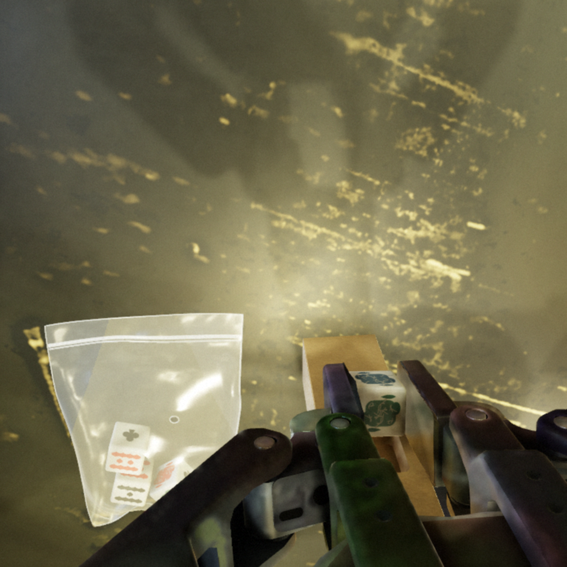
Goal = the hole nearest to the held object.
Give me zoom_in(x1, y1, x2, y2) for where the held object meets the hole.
zoom_in(310, 340, 460, 490)
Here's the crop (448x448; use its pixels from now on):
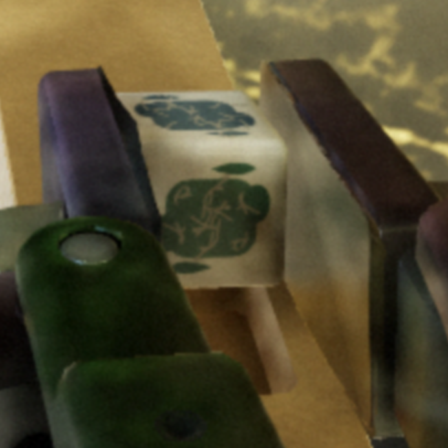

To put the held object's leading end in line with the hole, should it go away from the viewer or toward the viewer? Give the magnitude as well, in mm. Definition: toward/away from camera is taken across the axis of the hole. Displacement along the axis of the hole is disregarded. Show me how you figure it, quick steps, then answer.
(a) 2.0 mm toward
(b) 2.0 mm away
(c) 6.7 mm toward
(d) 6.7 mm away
Leading end at (190, 256), hole at (182, 323)
Gap along the axis ≈ 7.8 mm
Pushed straight in, it lands at (186, 309)
Its miss has a component of 14.1 px away from the viewer
Scale that way ≈ 6.92 px/mm
Offset = 14.1 / 6.92 = 2.0 mm
Answer: a

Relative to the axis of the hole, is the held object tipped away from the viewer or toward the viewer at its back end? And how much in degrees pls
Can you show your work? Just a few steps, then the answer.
If it were straight, the held object would be seen about 46° from end-on
It's seen about 65° from end-on
Its back end leans 65 - 46 = 19° away from the viewer, so its leading end points toward the viewer
Answer: 19° away

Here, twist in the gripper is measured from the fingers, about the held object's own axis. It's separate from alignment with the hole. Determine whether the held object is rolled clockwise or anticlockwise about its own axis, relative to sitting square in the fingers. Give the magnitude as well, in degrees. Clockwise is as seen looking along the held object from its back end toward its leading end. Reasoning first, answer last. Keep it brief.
Across its leading end, its midline runs from (116, 258) to (265, 254)
Square in the fingers, that would run from (115, 257) to (265, 256)
So it's rolled about 2° anticlockwise
Answer: 2° anticlockwise

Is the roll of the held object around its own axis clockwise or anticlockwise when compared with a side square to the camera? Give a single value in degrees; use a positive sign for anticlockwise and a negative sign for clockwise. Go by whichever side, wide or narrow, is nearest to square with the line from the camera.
14

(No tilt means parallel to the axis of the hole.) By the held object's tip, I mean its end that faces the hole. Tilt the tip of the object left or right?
Left

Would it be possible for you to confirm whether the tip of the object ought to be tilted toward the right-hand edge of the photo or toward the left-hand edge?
It ought to be tilted toward the left-hand edge.
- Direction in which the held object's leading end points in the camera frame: [-0.01, 0.98, 0.18]
